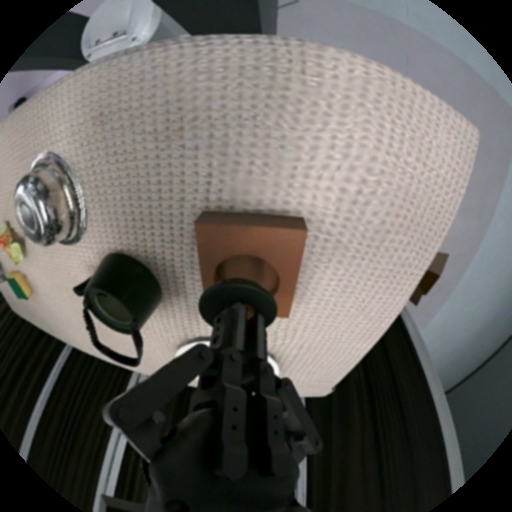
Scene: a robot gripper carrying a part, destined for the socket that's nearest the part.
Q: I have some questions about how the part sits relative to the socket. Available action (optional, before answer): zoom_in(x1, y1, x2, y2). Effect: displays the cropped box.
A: zoom_in(170, 200, 290, 320)
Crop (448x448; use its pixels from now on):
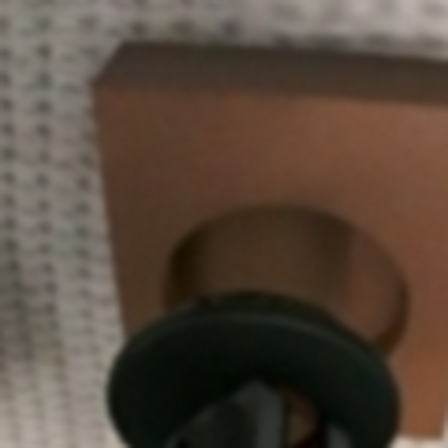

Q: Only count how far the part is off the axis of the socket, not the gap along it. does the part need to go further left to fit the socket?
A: no

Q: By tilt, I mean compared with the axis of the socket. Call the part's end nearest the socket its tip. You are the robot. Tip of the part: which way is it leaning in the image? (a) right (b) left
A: b

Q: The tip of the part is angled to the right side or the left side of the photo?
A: It is angled to the left side.

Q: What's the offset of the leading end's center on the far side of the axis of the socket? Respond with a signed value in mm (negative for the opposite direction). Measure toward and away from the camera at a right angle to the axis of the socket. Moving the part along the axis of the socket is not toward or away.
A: -6

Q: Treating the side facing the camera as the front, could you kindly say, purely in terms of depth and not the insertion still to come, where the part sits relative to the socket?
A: In front of it

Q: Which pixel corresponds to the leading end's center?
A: (255, 376)

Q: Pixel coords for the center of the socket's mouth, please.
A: (283, 308)

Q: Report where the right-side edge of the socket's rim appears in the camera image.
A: (406, 327)

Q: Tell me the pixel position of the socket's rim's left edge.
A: (161, 287)

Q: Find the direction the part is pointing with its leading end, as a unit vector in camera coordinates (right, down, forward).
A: [0.00, -0.57, 0.82]

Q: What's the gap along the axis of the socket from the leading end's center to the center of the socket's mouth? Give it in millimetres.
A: 29 mm

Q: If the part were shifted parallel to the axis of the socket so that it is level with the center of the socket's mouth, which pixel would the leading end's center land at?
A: (271, 287)
